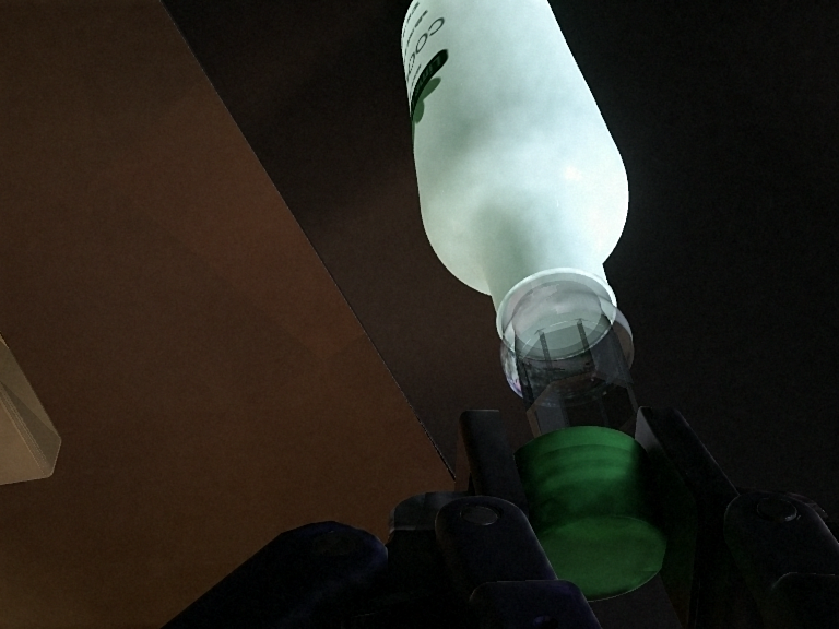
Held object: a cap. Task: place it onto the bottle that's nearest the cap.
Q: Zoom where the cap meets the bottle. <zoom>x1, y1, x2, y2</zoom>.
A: <zoom>370, 290, 690, 610</zoom>
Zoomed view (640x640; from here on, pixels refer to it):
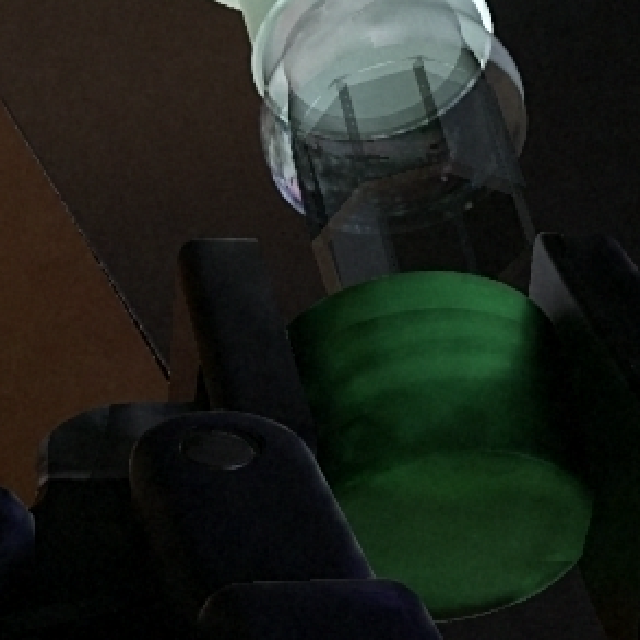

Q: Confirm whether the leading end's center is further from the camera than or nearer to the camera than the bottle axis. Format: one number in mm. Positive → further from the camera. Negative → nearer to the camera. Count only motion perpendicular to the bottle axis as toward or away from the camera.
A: -3

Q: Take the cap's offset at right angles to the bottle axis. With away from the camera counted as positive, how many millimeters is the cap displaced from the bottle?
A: -3 mm

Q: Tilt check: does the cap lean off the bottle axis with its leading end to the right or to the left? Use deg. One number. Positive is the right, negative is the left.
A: 3

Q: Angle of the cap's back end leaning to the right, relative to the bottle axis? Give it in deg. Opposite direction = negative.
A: -3

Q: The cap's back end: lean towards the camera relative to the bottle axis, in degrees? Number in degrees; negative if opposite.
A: -3

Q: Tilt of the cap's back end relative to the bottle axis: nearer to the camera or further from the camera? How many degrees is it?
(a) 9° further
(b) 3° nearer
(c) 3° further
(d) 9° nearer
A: c

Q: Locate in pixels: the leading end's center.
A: [407, 362]

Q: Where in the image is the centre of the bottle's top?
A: [427, 245]

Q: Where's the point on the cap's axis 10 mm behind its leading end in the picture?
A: [426, 463]

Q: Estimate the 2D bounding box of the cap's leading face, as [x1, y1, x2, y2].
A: [257, 264, 558, 451]

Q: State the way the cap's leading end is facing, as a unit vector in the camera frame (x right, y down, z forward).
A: [-0.04, -0.69, 0.72]

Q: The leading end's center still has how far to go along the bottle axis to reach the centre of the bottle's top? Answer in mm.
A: 15 mm

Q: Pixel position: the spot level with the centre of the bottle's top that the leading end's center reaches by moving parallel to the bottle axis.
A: [375, 236]

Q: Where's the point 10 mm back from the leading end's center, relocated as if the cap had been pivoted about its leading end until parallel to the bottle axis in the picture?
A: [430, 458]
